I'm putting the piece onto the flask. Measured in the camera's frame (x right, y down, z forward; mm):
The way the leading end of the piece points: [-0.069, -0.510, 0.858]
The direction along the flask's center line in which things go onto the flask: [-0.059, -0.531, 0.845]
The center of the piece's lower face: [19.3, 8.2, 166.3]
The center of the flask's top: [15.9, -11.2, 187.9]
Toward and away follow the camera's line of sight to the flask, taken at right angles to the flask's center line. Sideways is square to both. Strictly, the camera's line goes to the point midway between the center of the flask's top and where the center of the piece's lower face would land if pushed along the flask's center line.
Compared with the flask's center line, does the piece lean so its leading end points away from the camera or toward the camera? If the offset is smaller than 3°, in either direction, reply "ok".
ok
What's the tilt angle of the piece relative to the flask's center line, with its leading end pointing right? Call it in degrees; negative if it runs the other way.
-1
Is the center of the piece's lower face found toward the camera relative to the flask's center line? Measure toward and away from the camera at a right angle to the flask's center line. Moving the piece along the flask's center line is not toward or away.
No
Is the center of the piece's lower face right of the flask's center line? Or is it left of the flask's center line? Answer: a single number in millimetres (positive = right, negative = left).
0
